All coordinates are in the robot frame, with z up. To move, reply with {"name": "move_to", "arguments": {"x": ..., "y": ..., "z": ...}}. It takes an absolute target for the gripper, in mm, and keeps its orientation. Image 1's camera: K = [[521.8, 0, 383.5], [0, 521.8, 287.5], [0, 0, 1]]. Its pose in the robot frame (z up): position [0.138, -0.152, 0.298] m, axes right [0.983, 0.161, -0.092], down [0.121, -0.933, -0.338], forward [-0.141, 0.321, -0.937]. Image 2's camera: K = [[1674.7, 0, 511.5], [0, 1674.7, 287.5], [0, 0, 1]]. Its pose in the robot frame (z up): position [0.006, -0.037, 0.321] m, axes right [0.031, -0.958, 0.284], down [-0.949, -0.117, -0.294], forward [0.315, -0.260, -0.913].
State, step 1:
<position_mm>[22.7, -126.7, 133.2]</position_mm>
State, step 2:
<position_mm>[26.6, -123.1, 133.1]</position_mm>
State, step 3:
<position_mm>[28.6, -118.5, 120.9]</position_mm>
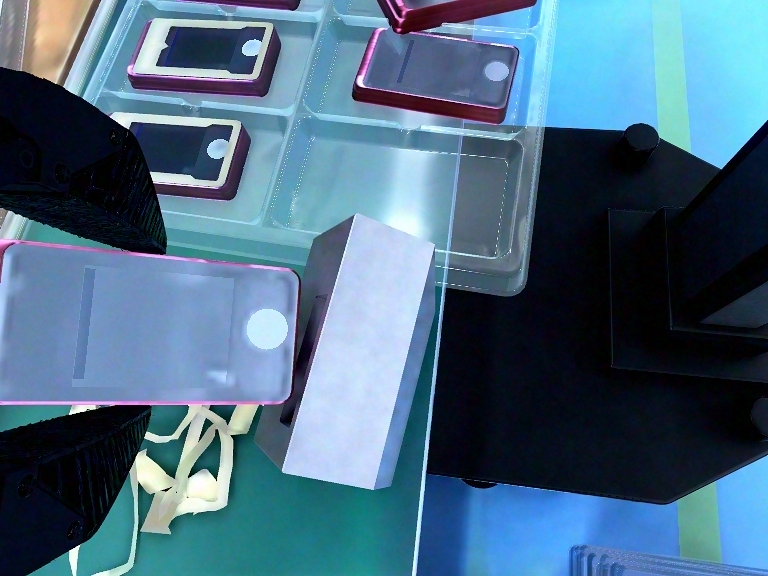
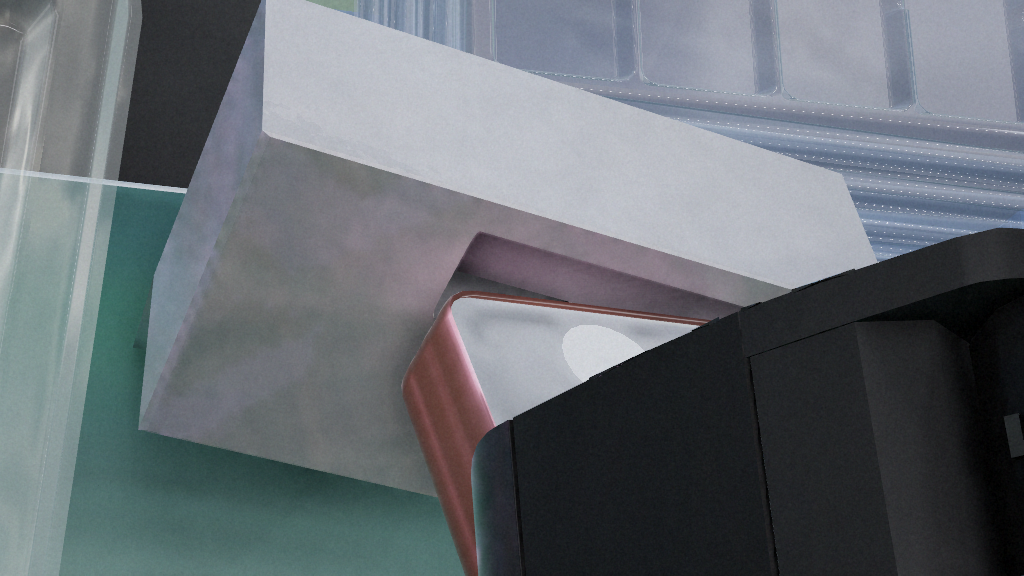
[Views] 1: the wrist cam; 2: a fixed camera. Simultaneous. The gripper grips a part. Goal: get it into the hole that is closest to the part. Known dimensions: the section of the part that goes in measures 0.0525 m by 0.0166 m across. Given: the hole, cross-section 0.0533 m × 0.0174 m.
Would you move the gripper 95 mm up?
{"name": "move_to", "arguments": {"x": 28.6, "y": -118.5, "z": 215.9}}

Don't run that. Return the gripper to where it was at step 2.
{"name": "move_to", "arguments": {"x": 26.6, "y": -123.1, "z": 133.1}}
